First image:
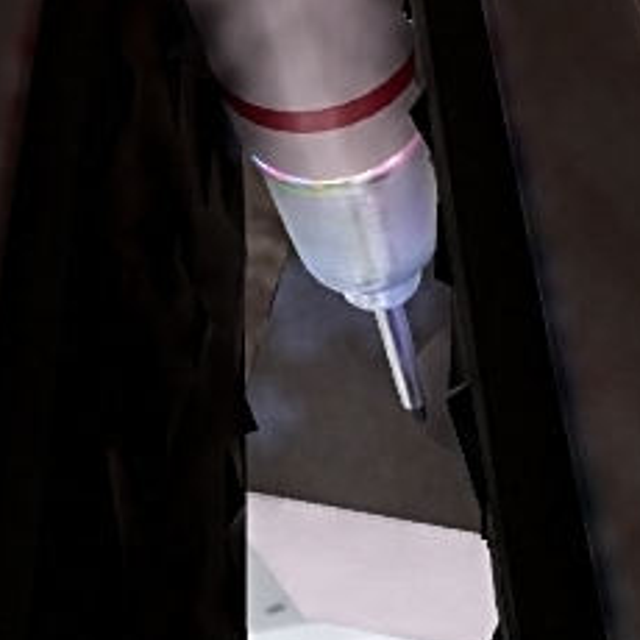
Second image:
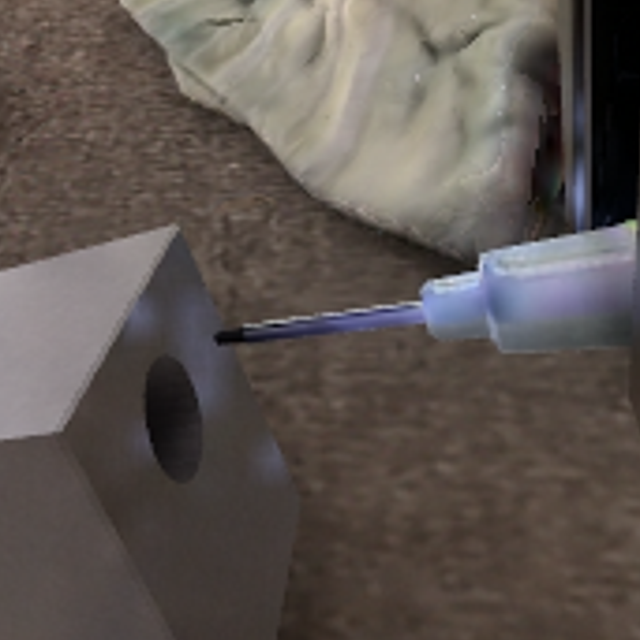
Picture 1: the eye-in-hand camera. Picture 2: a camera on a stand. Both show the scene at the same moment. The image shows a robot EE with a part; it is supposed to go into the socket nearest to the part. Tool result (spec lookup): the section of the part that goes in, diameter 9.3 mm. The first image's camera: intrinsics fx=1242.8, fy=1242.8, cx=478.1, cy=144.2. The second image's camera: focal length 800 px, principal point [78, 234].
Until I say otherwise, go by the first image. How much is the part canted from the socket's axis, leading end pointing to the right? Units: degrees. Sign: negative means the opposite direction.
1

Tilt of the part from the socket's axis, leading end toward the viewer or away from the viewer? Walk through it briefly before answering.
Leading end at [419, 418]
30 mm back along its center line: [353, 175]
If it were straight, that would be at [372, 222]
The difference has a component of 51.0 px away from the viewer
At about 15.32 px/mm, that's 51.0 / 15.32 = 3.3 mm
Its rear end leans asin(3.3 / 30) = 6° that way, so its leading end points toward the viewer
Answer: toward

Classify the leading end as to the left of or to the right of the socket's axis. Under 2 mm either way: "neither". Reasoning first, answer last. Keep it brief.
Leading end at [419, 418], socket at [487, 385]
Gap along the axis ≈ 5.4 mm
Pushed straight in, it lands at [425, 443]
Its miss has a component of 71.2 px to the left
Scale that way ≈ 12.55 px/mm
Offset = 71.2 / 12.55 = 5.7 mm
Answer: left

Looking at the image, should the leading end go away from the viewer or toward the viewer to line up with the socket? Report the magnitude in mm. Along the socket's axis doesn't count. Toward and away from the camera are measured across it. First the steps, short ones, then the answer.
The first image: leading end at [419, 418], socket at [487, 385]
The second image: leading end at [214, 339], socket at [175, 417]
Let g be the gap along the axis, d the offset away from the first image's camera, and s the offset to the right in the first image
s ≈ -5.7 mm
In the first image it looks -1.9 mm out along the axis: 0.38 g + 0.92 d + 0.07 s = -1.9
In the second image it looks 4.8 mm out along the axis: 0.9 g + 0.36 d - 0.24 s = 4.8
Solving: g = 5.3 mm, d = -3.8 mm
Answer: 3.8 mm away
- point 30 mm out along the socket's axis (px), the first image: [468, 195]
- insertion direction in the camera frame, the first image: [0.05, 0.54, 0.84]
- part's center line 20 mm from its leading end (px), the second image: [437, 310]
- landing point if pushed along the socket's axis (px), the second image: [164, 348]
